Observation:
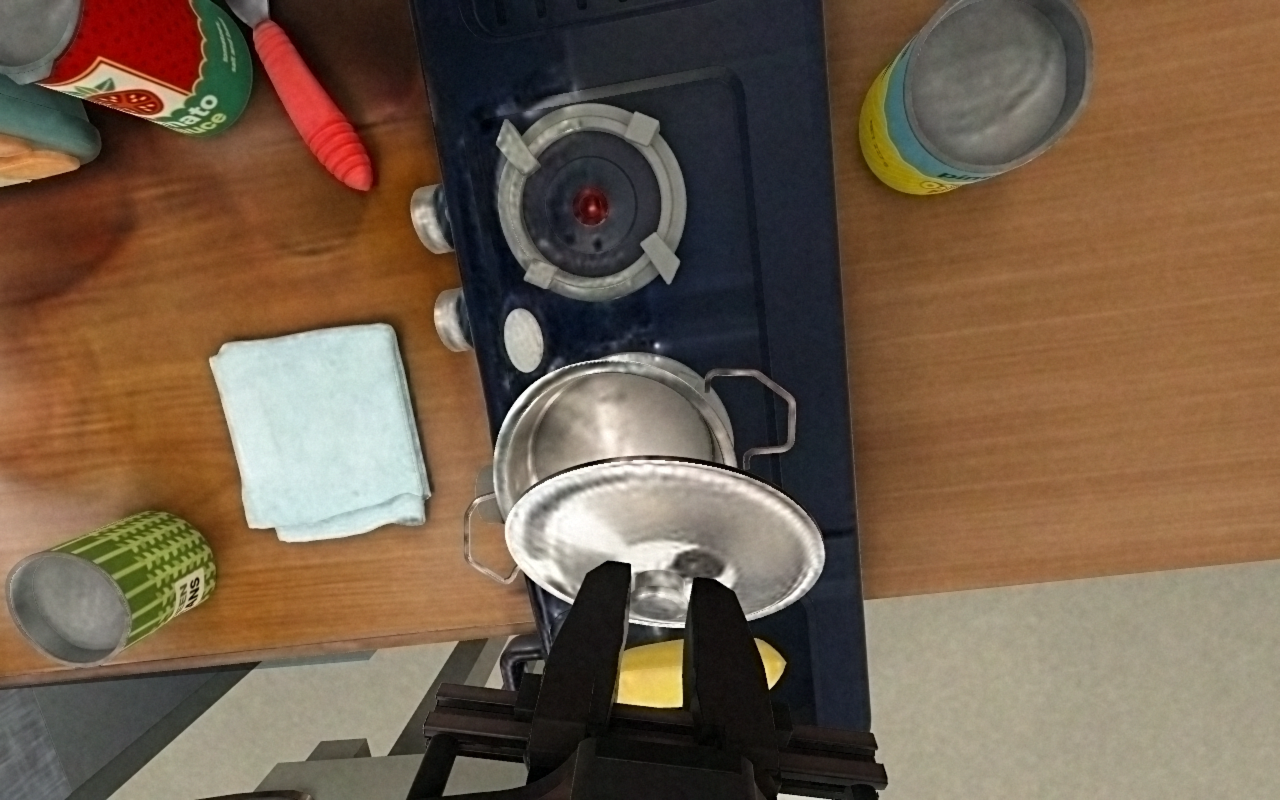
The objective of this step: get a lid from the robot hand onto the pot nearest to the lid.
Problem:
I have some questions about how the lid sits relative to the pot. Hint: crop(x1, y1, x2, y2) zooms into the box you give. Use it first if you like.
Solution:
crop(340, 110, 950, 720)
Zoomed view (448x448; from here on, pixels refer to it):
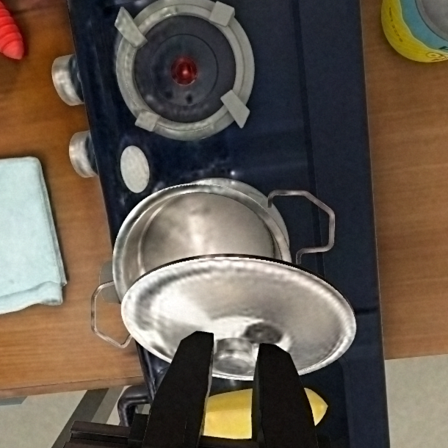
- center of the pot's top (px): (199, 274)
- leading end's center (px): (236, 326)
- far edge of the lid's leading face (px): (219, 374)
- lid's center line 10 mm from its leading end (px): (235, 349)
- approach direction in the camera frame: [0.07, -0.20, 0.98]
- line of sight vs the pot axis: 22 degrees
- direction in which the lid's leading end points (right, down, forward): [0.09, -0.70, 0.71]
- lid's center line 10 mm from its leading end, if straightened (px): (236, 339)
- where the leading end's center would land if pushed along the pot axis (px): (239, 291)
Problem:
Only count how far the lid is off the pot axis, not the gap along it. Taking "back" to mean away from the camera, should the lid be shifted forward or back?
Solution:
forward
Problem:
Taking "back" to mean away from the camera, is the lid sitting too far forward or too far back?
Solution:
too far back
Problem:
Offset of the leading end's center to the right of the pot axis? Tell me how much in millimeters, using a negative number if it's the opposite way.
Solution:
+21.3
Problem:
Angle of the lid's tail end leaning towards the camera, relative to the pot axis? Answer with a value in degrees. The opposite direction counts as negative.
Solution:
-33
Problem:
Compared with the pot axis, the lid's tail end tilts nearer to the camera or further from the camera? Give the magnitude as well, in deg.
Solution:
33 degrees further
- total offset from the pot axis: 21.8 mm
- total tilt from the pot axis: 33 degrees
